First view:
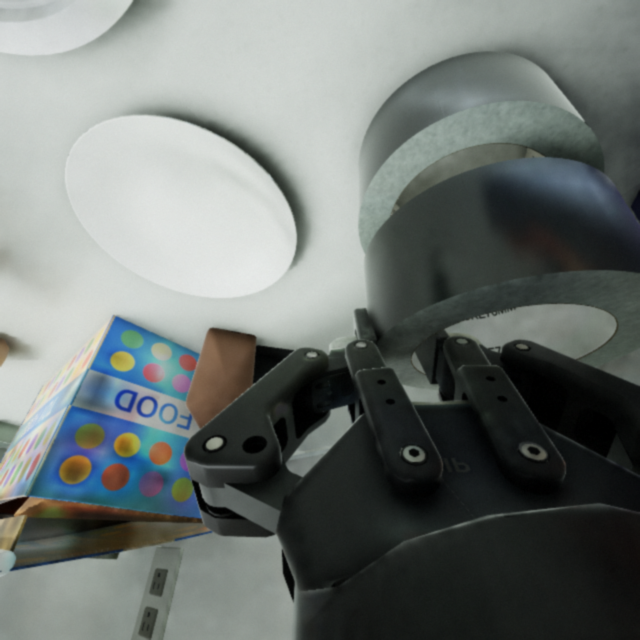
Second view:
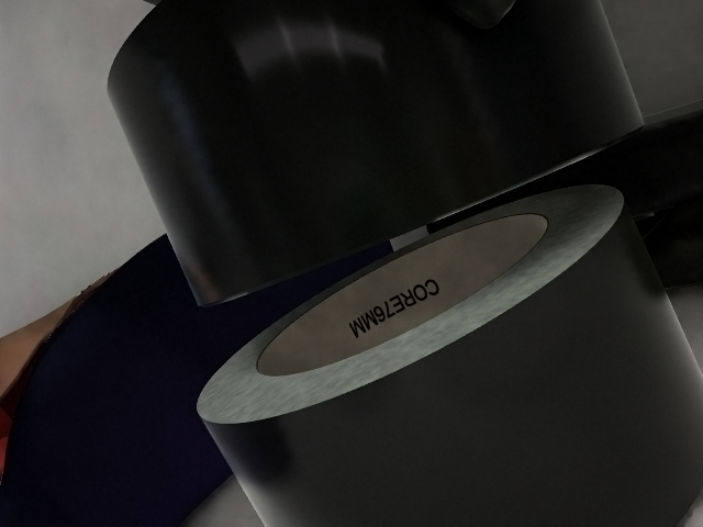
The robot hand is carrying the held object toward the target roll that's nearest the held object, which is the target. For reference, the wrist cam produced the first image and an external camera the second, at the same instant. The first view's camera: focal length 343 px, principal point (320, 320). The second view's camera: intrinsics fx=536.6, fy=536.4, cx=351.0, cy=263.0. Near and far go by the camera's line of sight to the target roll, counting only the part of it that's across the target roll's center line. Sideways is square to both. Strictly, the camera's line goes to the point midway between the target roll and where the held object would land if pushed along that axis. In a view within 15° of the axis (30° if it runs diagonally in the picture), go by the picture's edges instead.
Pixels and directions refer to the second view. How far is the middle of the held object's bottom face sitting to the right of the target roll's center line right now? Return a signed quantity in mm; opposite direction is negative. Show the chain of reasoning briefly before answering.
Leading end at (409, 220), target roll at (395, 286)
Gap along the axis ≈ 12.1 mm
Pushed straight on, it lands at (429, 261)
Its miss has a component of 41.6 px right
Scale that way ≈ 3.93 px/mm
Offset = 41.6 / 3.93 = 10.6 mm
=> 10.6
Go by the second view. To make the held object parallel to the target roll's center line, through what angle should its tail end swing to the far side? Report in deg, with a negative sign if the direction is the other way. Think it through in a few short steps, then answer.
Leading end at (409, 220)
50 mm back along its center line: (335, 38)
If it were straight, that would be at (317, 42)
The difference has a component of 4.0 px to the far side
At about 1.04 px/mm, that's 4.0 / 1.04 = 3.8 mm
Its tail end leans asin(3.8 / 50) = 4° that way, so its leading end points to the near side
=> -4
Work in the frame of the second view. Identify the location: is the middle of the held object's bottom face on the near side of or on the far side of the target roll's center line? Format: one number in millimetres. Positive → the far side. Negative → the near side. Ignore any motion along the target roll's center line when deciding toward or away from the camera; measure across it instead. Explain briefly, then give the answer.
The second view: leading end at (409, 220), target roll at (395, 286)
The first view: leading end at (477, 257), target roll at (469, 222)
Let g be the gap along the axis, d the offset away from the second view's camera, and s the offset to the right in the second view
s ≈ 10.6 mm
In the second view it looks 13.4 mm out along the axis: 0.98 g + 0.2 d - 0.01 s = 13.4
In the first view it looks -1.2 mm across the axis (right is positive): 0.73 d - 0.68 s = -1.2
Solving: g = 12.1 mm, d = 8.2 mm
=> 8.2
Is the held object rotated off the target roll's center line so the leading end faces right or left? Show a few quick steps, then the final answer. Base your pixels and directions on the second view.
Leading end at (409, 220)
50 mm back along its center line: (335, 38)
If it were straight, that would be at (317, 42)
The difference has a component of 18.3 px right
At about 4.03 px/mm, that's 18.3 / 4.03 = 4.5 mm
Its tail end leans asin(4.5 / 50) = 5° that way, so its leading end points left
=> left
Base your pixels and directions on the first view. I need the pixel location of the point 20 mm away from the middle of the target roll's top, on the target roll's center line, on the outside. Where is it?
(477, 250)
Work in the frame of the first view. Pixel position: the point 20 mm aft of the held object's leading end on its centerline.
(486, 291)
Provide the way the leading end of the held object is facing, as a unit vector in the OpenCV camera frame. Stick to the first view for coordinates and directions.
[0.00, -0.87, 0.48]
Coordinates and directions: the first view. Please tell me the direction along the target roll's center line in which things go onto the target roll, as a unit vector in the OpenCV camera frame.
[0.05, -0.82, 0.57]
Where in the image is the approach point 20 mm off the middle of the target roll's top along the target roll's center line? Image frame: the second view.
(358, 215)
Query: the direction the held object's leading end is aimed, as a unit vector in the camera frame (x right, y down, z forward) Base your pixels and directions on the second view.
[0.38, 0.92, 0.06]
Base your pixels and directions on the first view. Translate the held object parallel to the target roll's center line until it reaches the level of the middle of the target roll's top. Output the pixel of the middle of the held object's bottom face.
(472, 241)
